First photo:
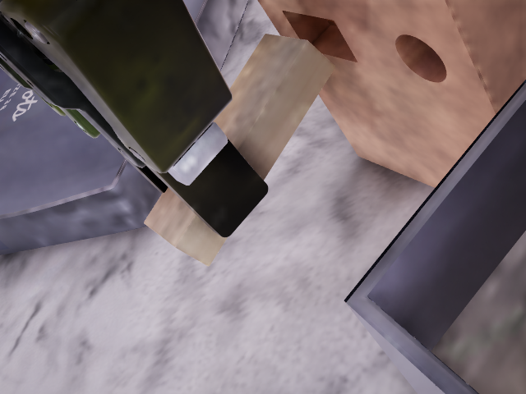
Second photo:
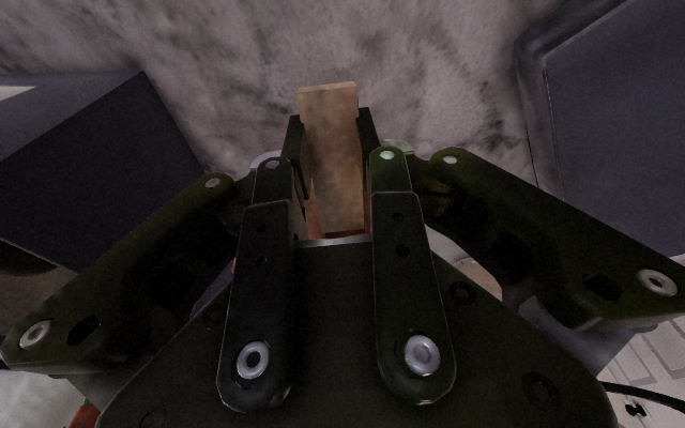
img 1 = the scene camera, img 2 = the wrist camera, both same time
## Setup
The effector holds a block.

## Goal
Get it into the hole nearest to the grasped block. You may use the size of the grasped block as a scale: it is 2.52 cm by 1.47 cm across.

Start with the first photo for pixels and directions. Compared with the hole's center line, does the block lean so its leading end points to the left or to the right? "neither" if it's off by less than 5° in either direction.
Left

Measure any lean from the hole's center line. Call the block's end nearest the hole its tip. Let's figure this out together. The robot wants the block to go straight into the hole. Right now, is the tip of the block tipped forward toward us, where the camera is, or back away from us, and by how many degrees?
Forward toward us, 6 degrees.

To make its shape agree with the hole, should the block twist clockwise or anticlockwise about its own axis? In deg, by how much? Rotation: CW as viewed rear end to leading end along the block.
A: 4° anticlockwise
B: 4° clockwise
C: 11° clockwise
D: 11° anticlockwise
B

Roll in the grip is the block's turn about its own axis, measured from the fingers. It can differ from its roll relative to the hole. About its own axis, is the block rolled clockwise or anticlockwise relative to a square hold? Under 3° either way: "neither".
neither

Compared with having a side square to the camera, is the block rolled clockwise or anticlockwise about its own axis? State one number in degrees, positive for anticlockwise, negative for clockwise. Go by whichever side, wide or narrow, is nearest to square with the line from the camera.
-32

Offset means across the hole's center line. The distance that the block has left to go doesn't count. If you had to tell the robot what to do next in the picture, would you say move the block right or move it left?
I'd say move it right.

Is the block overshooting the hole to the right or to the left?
left

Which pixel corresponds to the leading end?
(299, 49)

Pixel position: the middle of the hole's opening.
(318, 35)

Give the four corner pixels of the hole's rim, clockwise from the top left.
(281, 10), (333, 20), (358, 62), (306, 49)

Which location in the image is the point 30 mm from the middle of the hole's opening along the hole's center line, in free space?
(258, 98)

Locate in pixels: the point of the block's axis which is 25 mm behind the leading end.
(259, 113)

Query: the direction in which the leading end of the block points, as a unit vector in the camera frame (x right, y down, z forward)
[0.53, -0.84, 0.06]

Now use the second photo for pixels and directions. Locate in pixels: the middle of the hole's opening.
(343, 229)

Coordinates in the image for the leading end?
(342, 223)

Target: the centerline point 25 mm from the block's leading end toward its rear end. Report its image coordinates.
(338, 188)

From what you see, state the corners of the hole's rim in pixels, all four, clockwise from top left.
(322, 219), (365, 217), (366, 240), (321, 242)

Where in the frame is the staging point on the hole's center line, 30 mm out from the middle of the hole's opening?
(340, 196)

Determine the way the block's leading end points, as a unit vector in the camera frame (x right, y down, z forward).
[0.09, 0.80, 0.59]

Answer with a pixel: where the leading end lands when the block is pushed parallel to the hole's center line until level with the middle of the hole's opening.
(343, 231)

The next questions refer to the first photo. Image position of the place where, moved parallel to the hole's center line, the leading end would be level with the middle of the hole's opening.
(316, 31)

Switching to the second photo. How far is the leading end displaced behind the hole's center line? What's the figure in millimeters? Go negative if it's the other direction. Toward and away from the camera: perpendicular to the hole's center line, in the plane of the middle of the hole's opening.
-1.7

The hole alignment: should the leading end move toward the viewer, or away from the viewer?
Away
